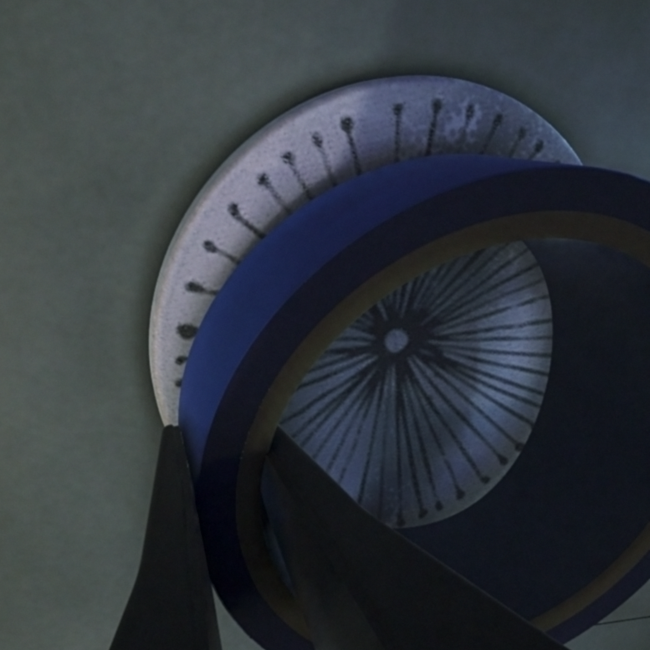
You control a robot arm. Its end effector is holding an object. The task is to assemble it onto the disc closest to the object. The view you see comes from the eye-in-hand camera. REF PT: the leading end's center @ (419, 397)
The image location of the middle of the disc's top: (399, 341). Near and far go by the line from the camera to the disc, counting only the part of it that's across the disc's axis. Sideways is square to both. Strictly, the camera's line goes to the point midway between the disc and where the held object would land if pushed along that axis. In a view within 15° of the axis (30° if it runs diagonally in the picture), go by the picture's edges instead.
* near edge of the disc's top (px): (209, 185)
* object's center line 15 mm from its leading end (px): (463, 436)
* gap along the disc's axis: 8.0 mm
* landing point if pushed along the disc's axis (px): (400, 380)
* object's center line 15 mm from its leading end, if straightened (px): (464, 436)
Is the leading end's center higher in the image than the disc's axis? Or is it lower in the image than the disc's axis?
lower
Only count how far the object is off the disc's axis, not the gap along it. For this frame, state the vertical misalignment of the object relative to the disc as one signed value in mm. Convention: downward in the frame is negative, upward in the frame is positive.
-6.3 mm
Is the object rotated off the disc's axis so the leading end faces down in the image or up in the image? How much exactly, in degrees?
1 degree up
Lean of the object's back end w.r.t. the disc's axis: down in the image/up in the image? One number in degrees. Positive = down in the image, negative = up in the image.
1
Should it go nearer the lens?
Yes
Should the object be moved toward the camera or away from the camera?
toward the camera
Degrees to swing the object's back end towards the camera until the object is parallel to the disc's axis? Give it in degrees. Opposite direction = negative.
-1
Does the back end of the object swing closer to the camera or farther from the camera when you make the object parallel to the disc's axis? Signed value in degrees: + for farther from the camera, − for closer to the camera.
1
